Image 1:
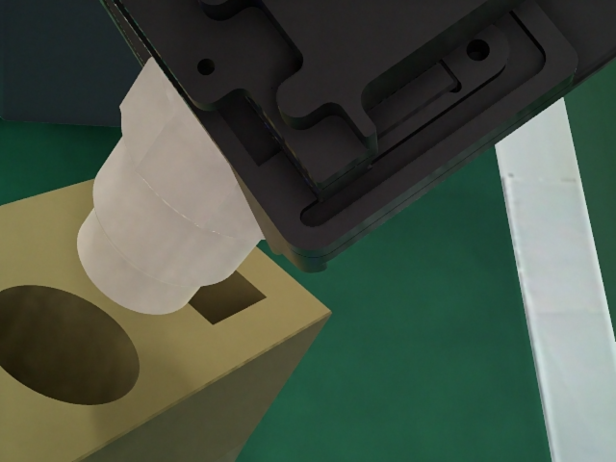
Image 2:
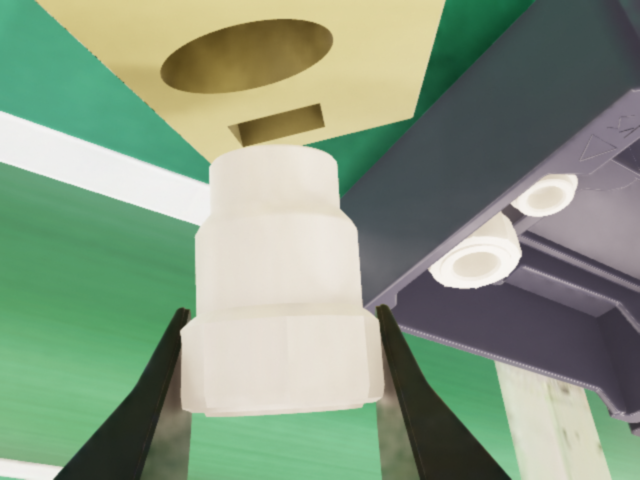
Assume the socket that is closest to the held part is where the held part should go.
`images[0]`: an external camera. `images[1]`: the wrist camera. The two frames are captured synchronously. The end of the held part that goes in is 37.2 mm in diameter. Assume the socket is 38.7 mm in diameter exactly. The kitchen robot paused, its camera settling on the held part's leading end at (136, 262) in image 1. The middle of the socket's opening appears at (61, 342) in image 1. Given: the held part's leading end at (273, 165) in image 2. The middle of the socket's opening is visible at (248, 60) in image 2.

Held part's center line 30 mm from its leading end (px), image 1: (197, 180)
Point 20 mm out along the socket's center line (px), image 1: (95, 278)
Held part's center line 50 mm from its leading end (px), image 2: (283, 381)
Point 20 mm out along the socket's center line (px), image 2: (268, 146)
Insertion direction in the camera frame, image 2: [-0.23, -0.97, 0.10]
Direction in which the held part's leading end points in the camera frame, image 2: [-0.06, -0.98, 0.21]
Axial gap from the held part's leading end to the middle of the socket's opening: 21.5 mm
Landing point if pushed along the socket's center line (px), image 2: (253, 79)
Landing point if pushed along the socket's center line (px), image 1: (99, 329)

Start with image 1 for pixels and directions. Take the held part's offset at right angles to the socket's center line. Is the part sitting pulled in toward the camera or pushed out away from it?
Pushed out away from the camera, 11.2 mm.

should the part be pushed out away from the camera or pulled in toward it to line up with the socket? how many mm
pulled in toward the camera, 11.2 mm

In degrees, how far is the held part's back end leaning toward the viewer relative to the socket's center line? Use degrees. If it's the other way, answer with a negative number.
10

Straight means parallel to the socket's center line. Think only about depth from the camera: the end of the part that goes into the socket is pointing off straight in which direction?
Away from the camera

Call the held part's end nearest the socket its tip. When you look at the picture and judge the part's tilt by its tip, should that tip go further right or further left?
The tip should go further right.

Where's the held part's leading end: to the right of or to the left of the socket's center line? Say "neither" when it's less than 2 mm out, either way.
Right

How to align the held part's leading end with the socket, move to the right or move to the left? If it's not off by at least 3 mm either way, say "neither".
Left

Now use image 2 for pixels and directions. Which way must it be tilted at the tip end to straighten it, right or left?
left
